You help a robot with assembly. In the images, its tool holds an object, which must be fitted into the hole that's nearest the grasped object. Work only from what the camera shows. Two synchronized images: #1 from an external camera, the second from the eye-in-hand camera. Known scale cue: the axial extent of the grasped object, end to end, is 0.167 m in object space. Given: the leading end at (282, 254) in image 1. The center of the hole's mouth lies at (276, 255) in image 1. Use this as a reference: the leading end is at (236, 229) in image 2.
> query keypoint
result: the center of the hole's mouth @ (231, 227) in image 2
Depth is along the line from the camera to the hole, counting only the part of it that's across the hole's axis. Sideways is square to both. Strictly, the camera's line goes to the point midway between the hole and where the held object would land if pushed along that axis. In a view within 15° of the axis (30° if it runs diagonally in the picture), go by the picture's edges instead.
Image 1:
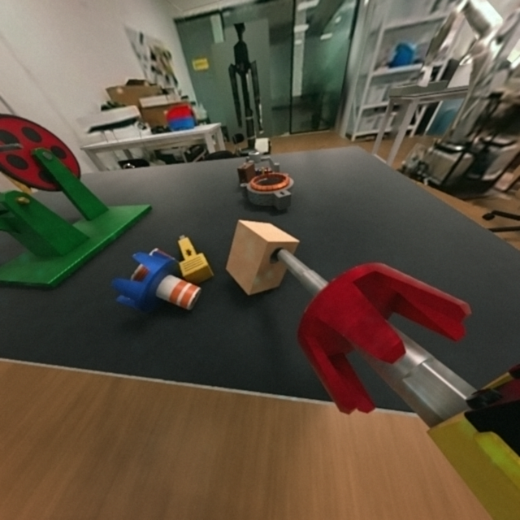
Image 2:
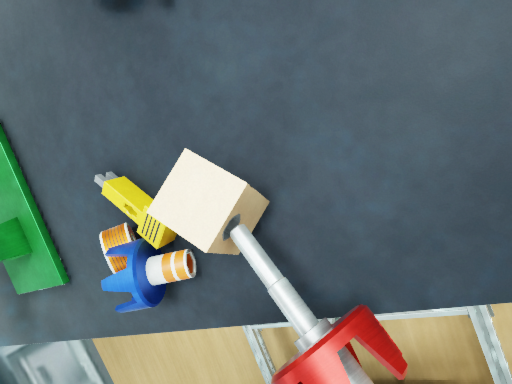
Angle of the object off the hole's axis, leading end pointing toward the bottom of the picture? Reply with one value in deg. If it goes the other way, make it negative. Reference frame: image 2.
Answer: -20
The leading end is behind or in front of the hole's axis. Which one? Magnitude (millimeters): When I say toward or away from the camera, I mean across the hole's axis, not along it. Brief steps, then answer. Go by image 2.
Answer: Image 2: leading end at (236, 229), hole at (231, 227)
Image 1: leading end at (282, 254), hole at (276, 255)
Let g be the gap along the axis, d the offset away from image 2's camera, and s the offset downward in image 2
s ≈ -0.6 mm
In image 2 it looks 2.9 mm out along the axis: 0.94 g + 0.33 d = 2.9
In image 1 it looks -3.6 mm across the axis (down is positive): 0.93 d + 0.36 s = -3.6
Solving: g = 4.4 mm, d = -3.6 mm
=> 3.6 mm in front
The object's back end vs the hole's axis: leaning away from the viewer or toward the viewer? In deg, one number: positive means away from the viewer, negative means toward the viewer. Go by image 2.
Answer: -3
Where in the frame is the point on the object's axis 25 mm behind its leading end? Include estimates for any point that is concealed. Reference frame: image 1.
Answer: (297, 268)
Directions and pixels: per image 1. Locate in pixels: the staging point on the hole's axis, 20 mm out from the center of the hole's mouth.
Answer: (292, 267)
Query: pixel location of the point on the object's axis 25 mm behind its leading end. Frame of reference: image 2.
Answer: (262, 264)
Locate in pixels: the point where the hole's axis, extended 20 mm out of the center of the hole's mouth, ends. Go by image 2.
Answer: (259, 245)
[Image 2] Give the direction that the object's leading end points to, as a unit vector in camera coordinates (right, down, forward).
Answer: [-0.58, -0.71, 0.40]
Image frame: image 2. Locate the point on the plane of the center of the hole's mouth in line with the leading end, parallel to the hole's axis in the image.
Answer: (230, 225)
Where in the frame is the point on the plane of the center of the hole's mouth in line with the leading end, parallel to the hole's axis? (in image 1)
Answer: (278, 252)
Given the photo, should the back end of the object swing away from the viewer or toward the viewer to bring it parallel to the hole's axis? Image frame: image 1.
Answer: Away
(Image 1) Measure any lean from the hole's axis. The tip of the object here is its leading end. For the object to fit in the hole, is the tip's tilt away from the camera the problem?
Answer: Yes
